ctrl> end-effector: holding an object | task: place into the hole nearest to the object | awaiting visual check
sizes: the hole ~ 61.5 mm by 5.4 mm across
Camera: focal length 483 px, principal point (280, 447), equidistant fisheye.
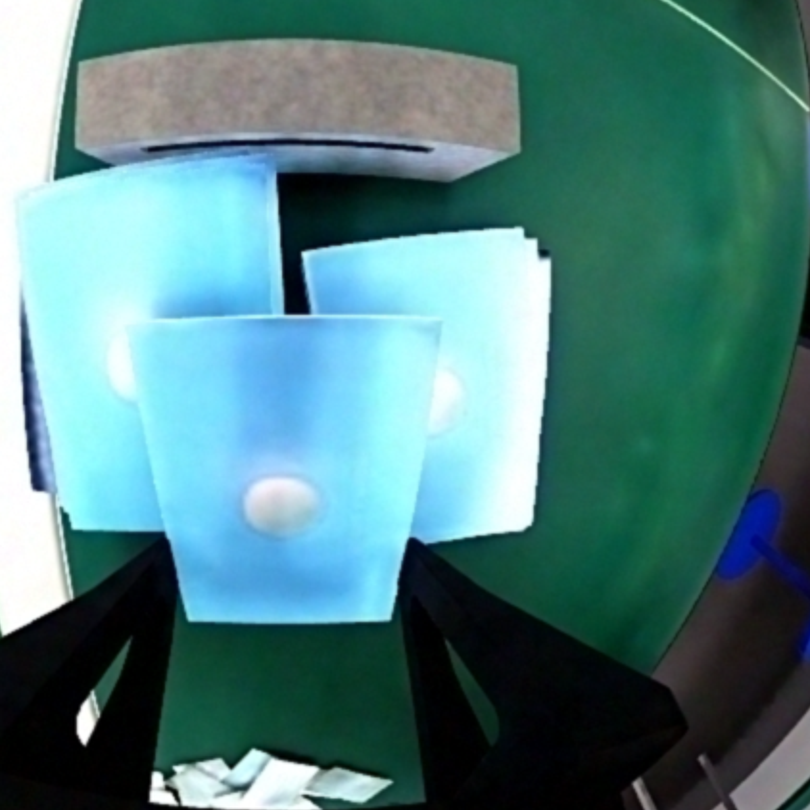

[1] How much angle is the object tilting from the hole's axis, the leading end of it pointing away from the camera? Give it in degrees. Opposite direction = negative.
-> -11
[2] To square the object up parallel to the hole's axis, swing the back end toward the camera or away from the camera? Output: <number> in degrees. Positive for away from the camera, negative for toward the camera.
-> -11
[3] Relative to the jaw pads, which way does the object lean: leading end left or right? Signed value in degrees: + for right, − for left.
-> -1
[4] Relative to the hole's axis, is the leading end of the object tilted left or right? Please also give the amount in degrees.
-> 1 degree left
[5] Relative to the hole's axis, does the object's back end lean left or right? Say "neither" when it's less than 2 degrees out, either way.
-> neither
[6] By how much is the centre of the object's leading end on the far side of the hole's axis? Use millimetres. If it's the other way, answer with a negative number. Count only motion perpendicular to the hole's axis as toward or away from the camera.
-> -18.1
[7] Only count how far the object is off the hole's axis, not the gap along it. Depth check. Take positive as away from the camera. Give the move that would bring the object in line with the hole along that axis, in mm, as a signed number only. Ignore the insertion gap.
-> +18.1
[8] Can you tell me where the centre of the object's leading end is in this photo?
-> (282, 315)
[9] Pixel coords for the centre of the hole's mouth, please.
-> (286, 142)
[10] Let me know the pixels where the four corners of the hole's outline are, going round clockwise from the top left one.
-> (138, 148), (436, 148), (429, 153), (145, 152)
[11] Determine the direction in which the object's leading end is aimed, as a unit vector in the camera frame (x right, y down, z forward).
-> [-0.02, -0.84, -0.55]
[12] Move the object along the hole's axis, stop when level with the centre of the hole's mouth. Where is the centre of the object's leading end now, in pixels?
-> (283, 118)
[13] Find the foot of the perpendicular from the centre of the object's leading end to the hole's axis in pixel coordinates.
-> (286, 305)
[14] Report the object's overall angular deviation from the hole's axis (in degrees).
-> 11
